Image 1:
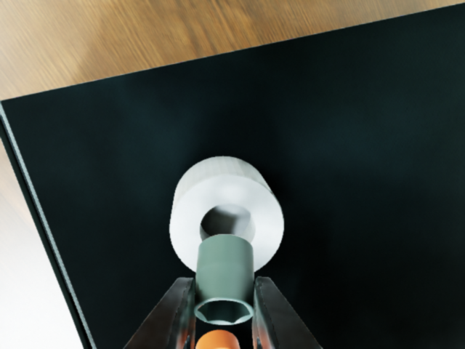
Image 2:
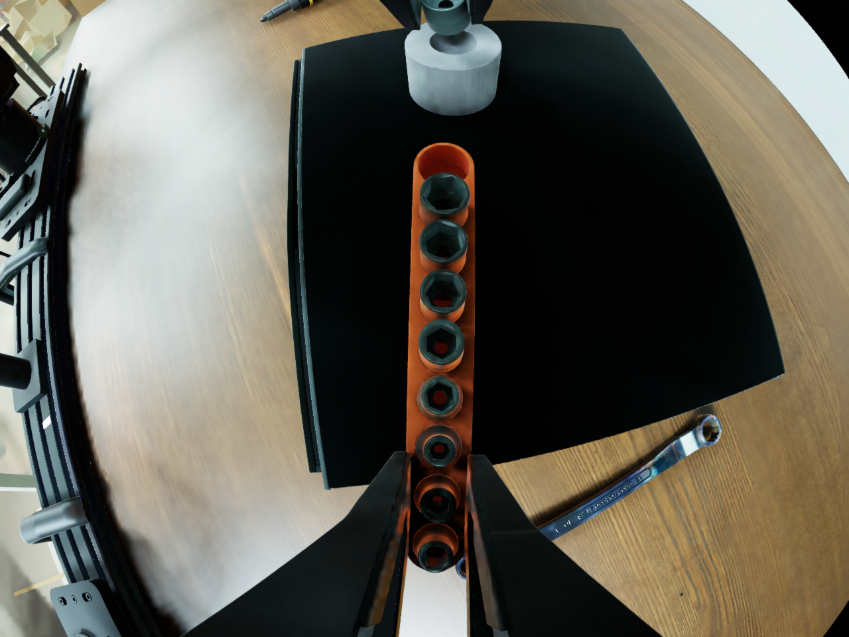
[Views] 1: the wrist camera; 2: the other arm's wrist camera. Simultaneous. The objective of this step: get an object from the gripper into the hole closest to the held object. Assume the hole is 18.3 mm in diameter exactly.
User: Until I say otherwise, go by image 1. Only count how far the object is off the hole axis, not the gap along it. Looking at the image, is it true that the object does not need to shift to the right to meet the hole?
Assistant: No
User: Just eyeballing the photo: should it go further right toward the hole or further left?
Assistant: It should go further right.
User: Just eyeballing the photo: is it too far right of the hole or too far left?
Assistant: It's too far left.
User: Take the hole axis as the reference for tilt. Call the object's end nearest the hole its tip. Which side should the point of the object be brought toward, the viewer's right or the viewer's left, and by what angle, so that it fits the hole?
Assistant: The viewer's left, 11°
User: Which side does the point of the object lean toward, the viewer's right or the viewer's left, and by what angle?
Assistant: The viewer's right, 11°
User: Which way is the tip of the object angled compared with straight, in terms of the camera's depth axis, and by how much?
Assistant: Toward the camera, 29°
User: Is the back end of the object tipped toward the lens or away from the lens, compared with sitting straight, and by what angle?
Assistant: Away from the lens, 29°
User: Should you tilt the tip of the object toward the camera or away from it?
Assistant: away
